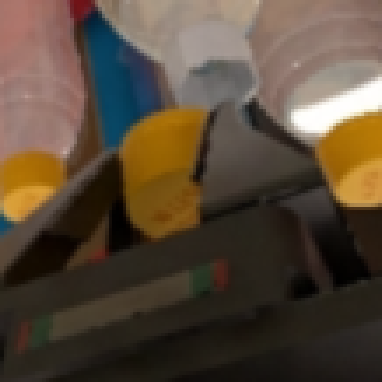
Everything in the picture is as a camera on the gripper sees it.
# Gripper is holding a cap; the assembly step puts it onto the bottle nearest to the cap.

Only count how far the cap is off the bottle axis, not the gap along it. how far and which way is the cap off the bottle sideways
13.9 mm left

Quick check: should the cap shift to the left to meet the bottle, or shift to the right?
It should shift to the right.

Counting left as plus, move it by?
-13.9 mm

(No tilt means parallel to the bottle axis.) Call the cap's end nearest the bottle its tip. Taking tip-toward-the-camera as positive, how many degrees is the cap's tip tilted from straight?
-4 degrees

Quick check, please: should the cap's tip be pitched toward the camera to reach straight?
Yes

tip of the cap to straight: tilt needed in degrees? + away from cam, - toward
-4°

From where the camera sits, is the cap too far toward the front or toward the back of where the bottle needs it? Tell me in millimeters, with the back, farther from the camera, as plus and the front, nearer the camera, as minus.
-3.8 mm

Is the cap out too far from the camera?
No

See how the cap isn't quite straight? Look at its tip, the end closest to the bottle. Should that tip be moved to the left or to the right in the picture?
Left

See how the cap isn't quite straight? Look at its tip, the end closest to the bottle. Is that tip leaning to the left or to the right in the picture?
Right
